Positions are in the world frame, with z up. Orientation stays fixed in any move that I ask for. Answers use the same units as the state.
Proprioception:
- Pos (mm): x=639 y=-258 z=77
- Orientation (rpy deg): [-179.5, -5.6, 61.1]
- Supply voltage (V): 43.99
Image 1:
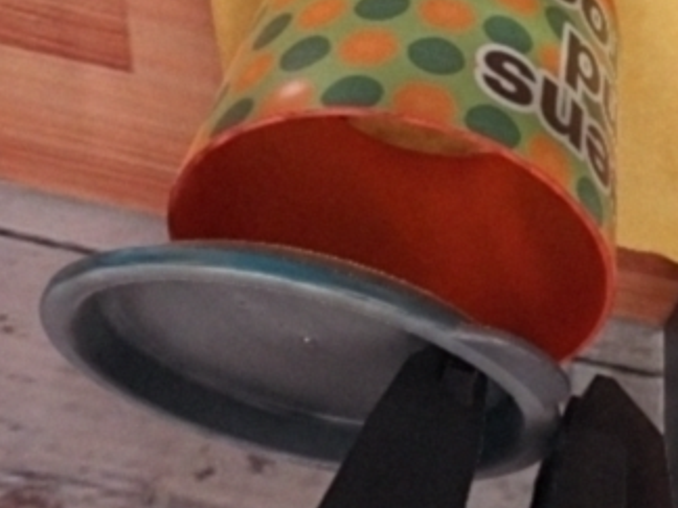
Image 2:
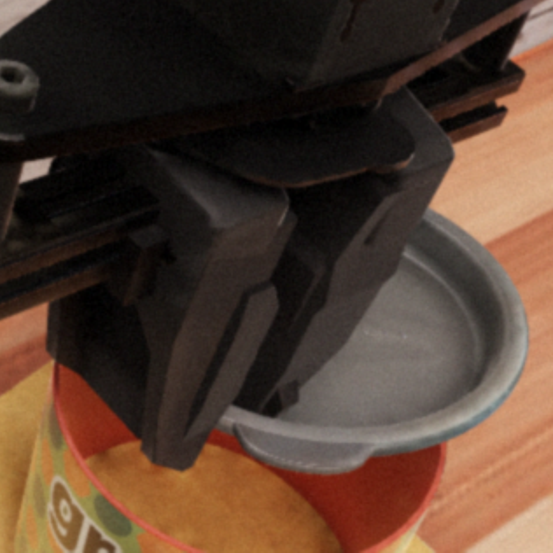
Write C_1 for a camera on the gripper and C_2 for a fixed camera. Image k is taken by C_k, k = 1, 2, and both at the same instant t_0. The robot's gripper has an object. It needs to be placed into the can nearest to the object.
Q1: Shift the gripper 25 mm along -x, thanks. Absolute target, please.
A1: x=614 y=-258 z=77
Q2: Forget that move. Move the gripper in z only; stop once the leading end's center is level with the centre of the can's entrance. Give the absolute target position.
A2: x=639 y=-258 z=64
